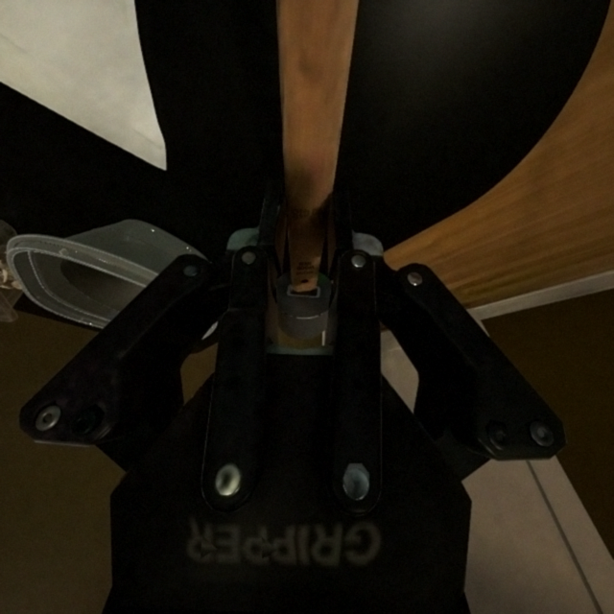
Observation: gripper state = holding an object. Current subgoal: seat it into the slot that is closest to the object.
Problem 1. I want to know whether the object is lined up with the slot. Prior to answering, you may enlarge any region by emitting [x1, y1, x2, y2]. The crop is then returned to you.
[240, 200, 360, 320]
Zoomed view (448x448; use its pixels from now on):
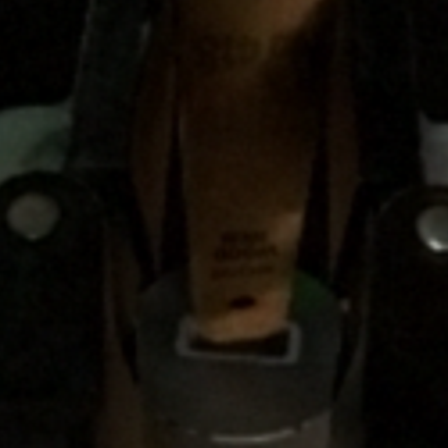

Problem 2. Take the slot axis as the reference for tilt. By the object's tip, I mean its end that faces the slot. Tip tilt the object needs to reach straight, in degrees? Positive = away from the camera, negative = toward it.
-15°

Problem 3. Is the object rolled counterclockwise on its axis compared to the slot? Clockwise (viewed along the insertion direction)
Yes

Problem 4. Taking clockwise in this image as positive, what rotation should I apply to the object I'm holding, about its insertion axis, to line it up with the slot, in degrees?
+12°
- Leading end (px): (239, 329)
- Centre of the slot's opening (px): (238, 338)
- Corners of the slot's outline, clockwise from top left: (190, 317), (290, 325), (289, 359), (185, 352)
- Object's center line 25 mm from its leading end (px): (241, 282)
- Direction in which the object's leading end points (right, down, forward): [-0.04, 0.33, 0.94]
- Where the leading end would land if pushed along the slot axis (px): (238, 338)
